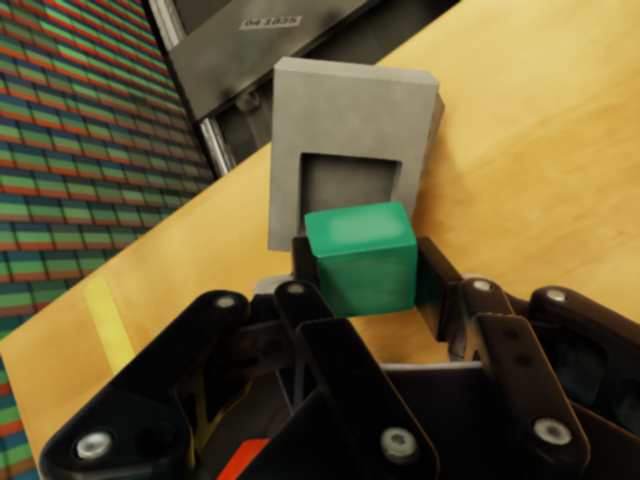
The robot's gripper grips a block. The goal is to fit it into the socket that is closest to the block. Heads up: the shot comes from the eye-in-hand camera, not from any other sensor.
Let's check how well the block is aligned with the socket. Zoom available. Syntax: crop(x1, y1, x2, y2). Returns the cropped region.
crop(250, 120, 490, 360)
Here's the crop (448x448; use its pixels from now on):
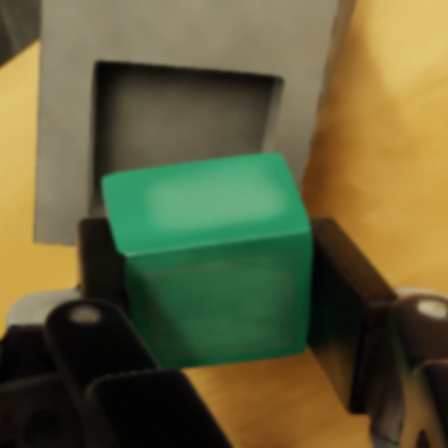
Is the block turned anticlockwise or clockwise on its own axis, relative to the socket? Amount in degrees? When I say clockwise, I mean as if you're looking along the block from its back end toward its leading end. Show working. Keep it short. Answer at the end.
Across its leading end, its midline runs from (109, 235) to (280, 214)
Matched to the socket, that would run from (109, 223) to (278, 226)
So it's rolled about 10° anticlockwise
=> 10° anticlockwise
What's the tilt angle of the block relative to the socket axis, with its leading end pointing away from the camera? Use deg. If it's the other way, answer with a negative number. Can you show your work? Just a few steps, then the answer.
If it were straight, the block would be seen about 28° from end-on
It's seen about 42° from end-on
Its back end leans 42 - 28 = 14° further from the camera, so its leading end points nearer to the camera
=> -14
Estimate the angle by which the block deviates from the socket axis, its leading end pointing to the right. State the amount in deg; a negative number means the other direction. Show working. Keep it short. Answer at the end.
Leading end at (195, 225)
20 mm back along its center line: (208, 295)
If it were straight, that would be at (196, 276)
The difference has a component of 12.6 px to the right
At about 5.41 px/mm, that's 12.6 / 5.41 = 2.3 mm
Its back end leans asin(2.3 / 20) = 7° that way, so its leading end points to the left
=> -7
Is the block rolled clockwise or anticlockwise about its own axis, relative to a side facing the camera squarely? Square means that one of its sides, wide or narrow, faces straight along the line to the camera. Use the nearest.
clockwise
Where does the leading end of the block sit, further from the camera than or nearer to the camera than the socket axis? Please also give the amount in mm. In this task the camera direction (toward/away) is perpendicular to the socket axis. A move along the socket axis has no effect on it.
10.7 mm further
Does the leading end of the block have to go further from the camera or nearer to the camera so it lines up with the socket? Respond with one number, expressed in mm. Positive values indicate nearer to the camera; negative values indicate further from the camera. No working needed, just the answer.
10.7
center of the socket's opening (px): (179, 149)
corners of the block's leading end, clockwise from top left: (99, 171), (282, 148), (279, 272), (118, 291)
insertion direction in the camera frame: [0.05, -0.47, 0.88]
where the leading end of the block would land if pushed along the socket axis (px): (194, 194)
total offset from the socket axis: 11.2 mm
